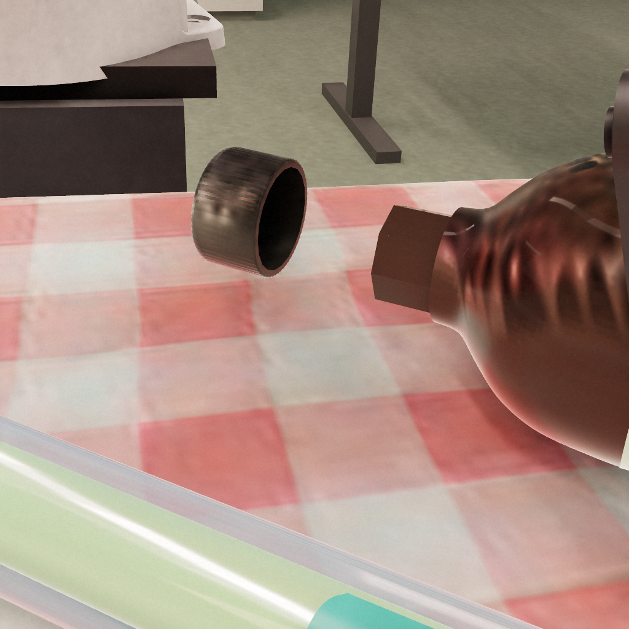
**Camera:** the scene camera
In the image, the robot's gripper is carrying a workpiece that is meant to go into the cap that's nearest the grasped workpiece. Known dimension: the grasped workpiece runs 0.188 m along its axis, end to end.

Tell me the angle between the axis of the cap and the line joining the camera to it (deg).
67
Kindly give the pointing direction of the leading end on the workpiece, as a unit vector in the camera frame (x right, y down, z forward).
[-0.90, -0.23, 0.36]
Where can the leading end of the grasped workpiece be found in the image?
(390, 251)
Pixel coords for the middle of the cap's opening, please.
(282, 219)
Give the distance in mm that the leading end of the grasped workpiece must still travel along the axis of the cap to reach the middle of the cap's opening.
26.1 mm
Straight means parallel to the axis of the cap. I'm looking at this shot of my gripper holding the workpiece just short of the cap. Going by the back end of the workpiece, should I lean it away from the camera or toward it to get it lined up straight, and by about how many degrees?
Away from the camera, 2°
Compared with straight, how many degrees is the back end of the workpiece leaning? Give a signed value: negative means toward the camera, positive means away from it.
-2°
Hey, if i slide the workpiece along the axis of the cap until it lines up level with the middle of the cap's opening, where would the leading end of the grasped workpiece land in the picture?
(288, 227)
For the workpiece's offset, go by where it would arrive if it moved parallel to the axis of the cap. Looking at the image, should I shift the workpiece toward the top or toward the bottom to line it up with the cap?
Shift it toward the top of the image.
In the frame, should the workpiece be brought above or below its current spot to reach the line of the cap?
Above
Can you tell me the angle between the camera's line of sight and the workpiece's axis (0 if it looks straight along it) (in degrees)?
72
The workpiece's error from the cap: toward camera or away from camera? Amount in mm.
Away from camera, 4.9 mm.
